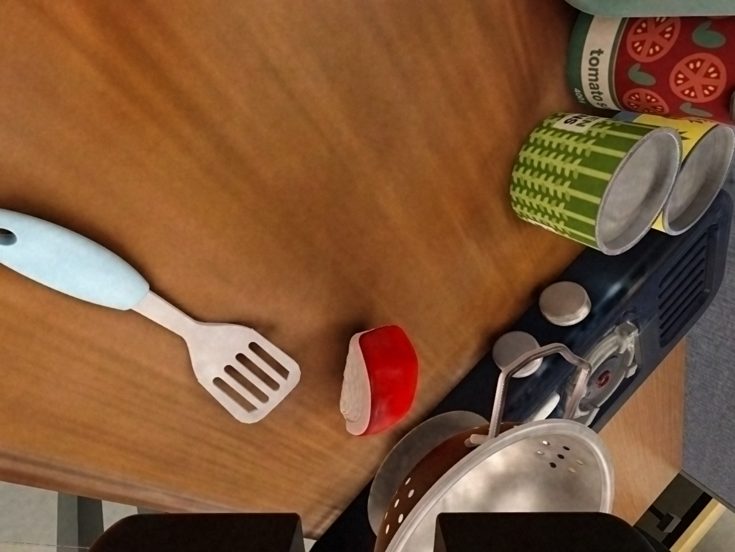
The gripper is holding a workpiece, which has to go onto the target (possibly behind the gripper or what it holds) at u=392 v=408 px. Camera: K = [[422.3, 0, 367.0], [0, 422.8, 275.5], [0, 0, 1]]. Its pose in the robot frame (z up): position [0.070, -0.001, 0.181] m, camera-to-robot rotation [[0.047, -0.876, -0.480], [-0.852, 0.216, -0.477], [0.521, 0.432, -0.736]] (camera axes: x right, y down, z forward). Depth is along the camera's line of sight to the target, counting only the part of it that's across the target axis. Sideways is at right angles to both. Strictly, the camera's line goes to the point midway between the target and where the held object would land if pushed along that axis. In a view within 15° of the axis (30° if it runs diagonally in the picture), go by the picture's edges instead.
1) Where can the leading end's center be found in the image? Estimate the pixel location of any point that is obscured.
[436, 479]

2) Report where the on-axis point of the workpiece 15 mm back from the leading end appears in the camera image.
[460, 508]

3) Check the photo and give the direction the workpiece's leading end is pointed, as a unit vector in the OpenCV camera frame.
[-0.43, -0.26, 0.86]

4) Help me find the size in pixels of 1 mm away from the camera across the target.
1.2

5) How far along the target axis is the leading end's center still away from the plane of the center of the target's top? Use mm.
38.8 mm

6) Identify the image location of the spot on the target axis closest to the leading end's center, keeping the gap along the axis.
[447, 473]

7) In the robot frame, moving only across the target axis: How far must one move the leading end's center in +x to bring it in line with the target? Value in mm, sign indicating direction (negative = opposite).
0.0

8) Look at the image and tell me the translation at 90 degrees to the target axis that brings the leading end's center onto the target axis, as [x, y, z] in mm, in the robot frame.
[0.0, -5.8, 0.0]

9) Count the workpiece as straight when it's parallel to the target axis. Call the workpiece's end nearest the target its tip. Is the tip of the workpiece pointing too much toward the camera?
No

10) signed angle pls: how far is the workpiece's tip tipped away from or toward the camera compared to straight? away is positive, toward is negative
+13°

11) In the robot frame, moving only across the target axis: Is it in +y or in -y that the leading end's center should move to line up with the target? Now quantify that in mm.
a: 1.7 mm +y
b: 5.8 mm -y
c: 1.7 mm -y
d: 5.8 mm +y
b

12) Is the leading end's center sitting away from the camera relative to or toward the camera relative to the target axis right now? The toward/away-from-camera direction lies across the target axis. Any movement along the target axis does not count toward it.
Toward

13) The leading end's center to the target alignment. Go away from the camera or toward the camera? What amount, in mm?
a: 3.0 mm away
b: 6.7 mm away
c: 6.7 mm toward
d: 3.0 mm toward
a

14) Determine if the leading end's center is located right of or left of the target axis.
Left

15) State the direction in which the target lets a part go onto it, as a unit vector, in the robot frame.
[0.00, 0.00, -1.00]
